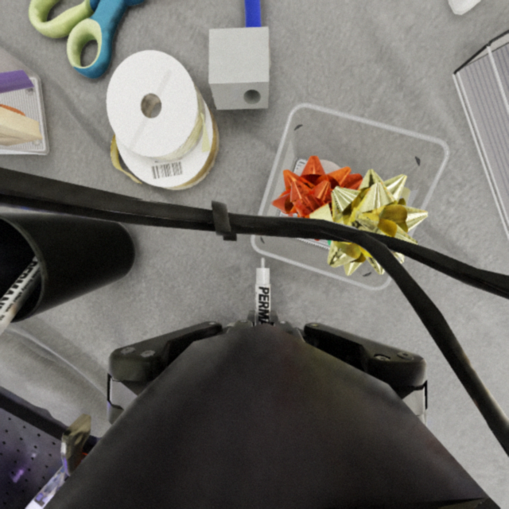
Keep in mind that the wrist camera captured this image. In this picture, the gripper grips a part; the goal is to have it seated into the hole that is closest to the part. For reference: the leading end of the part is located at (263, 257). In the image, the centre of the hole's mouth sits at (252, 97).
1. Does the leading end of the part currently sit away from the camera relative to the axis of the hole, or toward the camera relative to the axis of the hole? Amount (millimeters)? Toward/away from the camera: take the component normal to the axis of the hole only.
away, 17.3 mm
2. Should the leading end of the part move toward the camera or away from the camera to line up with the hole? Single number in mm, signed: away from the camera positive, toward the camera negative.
-17.3
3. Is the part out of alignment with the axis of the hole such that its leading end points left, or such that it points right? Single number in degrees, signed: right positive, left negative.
1.2
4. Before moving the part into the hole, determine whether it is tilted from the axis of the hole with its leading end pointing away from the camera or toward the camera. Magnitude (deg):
toward, 0.1°
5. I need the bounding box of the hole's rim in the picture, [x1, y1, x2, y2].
[243, 89, 260, 104]
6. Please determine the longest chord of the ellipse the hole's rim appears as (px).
17 px
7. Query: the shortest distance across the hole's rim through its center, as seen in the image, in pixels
14 px
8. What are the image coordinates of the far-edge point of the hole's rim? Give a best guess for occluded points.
(252, 104)
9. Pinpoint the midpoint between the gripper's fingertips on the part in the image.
(262, 323)
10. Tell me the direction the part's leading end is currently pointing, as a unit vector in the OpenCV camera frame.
[0.01, -1.00, 0.08]
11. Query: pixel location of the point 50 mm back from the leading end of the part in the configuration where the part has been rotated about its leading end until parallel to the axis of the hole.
(263, 318)
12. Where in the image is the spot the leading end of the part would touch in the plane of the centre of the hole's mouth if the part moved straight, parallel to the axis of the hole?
(261, 113)
